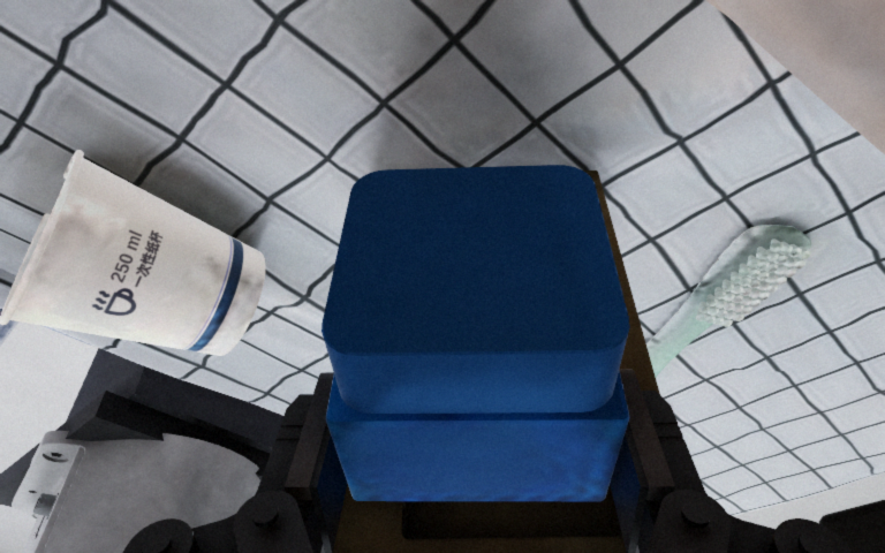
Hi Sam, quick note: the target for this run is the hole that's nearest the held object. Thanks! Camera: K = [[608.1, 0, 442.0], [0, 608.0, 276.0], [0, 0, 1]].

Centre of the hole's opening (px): (515,423)

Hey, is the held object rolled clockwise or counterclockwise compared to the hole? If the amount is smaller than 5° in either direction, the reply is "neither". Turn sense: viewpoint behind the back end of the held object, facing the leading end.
neither

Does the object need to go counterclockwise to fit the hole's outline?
Yes
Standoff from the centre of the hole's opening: 18.4 mm

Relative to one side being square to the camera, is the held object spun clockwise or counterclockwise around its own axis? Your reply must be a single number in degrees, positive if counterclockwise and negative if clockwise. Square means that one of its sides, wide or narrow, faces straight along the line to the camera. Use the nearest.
0
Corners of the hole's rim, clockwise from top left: (408,335), (606,331), (653,535), (401,539)

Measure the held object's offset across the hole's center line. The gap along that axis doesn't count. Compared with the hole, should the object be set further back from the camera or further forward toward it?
Further back

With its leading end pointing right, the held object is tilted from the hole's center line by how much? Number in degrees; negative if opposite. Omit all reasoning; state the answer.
2
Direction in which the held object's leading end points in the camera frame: [0.05, 0.71, 0.70]
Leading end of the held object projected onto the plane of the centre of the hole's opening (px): (474,425)
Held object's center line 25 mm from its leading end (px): (474,338)
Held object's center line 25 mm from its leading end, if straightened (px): (477,343)

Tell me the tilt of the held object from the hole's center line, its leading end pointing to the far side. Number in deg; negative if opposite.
-3
